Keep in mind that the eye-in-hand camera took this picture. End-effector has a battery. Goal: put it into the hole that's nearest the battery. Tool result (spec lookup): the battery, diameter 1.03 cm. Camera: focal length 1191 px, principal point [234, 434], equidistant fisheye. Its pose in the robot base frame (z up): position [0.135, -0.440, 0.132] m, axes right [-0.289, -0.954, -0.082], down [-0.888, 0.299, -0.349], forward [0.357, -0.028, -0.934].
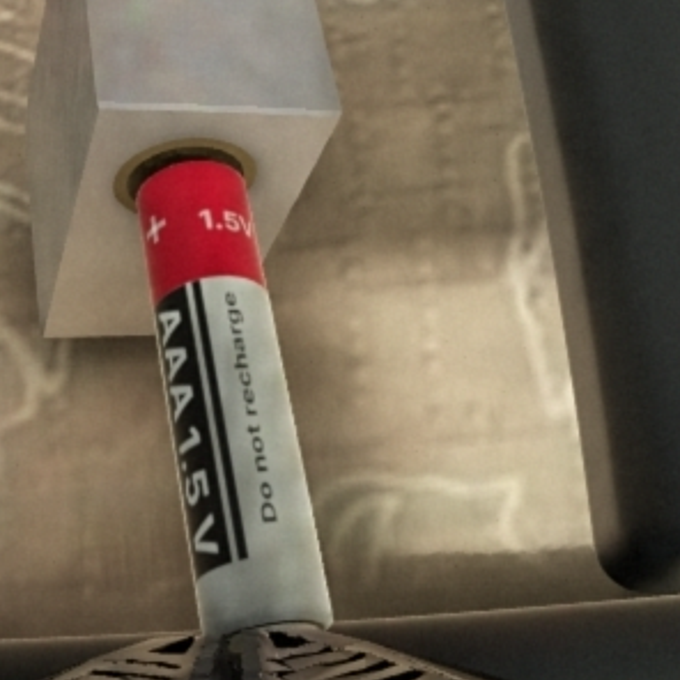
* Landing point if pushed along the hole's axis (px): [186, 165]
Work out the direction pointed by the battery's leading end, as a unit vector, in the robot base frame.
[0.99, -0.13, -0.06]
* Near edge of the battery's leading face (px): [183, 149]
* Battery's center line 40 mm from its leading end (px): [260, 587]
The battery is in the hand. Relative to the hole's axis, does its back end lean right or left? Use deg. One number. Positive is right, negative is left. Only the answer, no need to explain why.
+1
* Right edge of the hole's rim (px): [243, 171]
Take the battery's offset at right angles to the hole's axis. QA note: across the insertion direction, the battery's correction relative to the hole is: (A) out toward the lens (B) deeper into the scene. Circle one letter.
B
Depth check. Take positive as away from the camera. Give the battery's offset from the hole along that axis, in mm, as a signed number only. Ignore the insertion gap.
-2.5
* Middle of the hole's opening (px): [185, 180]
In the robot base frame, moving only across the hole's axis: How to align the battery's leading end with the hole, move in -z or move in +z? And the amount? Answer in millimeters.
-z, 2.5 mm
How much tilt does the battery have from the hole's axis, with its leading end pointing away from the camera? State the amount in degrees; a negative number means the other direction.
+4
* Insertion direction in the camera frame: [-0.15, -0.92, 0.36]
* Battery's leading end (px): [188, 181]
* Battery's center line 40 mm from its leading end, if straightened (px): [253, 596]
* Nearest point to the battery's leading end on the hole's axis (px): [187, 196]
